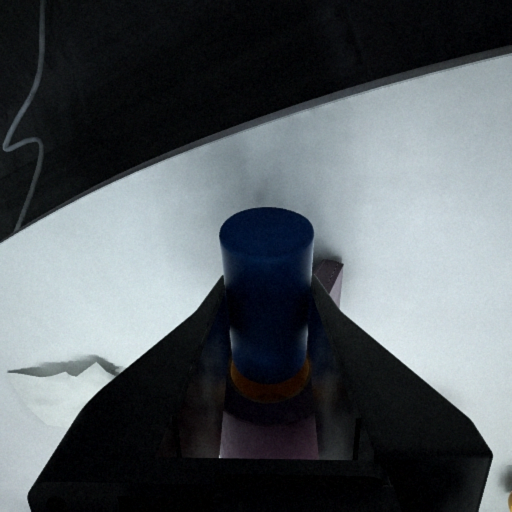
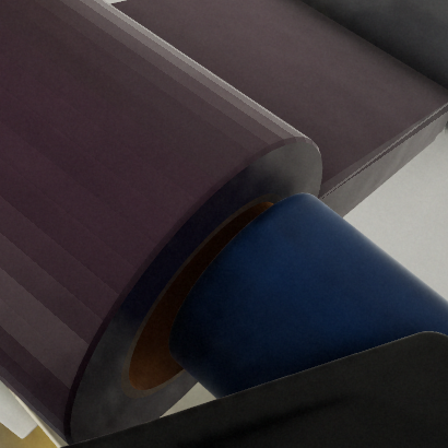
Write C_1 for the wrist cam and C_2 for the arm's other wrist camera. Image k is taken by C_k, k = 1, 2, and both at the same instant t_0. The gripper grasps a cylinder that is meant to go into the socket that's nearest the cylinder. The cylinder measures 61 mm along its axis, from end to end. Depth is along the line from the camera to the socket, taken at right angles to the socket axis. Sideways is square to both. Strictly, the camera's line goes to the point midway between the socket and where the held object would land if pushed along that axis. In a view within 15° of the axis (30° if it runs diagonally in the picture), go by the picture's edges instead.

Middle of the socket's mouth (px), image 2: [210, 297]
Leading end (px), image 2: [242, 273]
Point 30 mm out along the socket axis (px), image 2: [391, 440]
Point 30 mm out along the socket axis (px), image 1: [267, 309]
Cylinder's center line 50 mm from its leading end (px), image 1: [267, 256]
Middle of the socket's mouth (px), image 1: [269, 366]
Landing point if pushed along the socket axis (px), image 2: [236, 269]
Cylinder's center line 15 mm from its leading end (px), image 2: [324, 345]
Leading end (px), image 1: [269, 354]
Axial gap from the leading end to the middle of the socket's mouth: 1.1 mm
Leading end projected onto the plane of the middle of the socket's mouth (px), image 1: [269, 356]
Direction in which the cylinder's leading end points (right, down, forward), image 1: [0.03, 0.80, 0.60]
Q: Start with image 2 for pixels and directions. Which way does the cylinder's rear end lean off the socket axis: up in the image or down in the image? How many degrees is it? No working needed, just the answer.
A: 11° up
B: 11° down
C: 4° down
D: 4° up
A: C
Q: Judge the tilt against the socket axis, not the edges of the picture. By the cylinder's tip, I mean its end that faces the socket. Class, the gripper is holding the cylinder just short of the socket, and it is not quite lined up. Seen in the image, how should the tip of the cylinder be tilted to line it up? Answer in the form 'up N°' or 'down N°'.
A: down 4°
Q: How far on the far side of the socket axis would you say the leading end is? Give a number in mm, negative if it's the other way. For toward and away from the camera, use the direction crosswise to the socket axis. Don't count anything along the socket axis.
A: 1.6
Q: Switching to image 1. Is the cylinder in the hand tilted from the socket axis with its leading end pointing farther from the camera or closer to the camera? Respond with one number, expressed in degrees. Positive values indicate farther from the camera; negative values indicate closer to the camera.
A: 4
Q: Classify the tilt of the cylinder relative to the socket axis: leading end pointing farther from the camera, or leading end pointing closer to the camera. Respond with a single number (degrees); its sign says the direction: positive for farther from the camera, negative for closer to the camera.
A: 4
